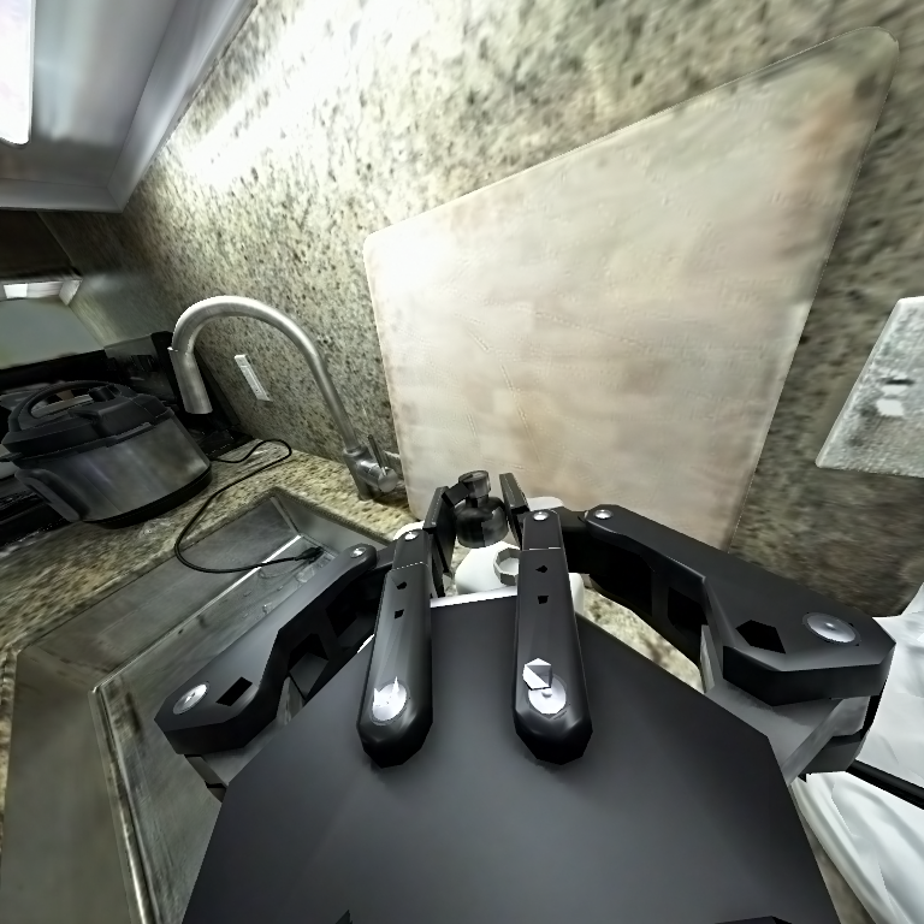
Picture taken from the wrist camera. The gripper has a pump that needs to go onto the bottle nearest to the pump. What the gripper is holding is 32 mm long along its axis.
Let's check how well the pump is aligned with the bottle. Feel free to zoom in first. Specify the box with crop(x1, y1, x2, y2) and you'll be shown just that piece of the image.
crop(390, 480, 560, 650)
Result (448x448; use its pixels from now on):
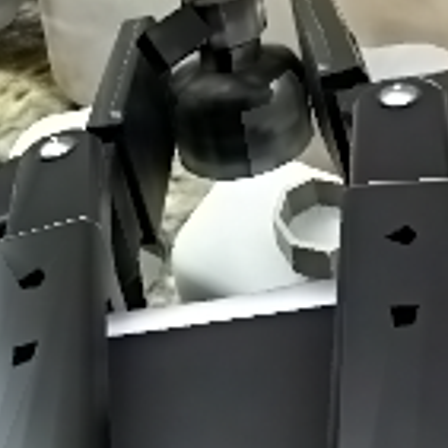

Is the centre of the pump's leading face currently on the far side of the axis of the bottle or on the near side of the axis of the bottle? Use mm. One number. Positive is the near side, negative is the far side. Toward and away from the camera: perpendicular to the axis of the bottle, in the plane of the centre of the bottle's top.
+3

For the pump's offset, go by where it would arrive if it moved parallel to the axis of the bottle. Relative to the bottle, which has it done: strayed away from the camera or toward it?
toward

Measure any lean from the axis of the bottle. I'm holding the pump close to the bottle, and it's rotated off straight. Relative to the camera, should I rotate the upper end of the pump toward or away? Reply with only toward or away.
toward
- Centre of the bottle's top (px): [320, 210]
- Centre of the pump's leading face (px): [246, 143]
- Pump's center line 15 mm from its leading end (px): [233, 69]
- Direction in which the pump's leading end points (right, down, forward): [0.17, 0.95, 0.27]
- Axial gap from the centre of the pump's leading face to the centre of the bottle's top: 25 mm
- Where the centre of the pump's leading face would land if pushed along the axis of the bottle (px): [263, 231]
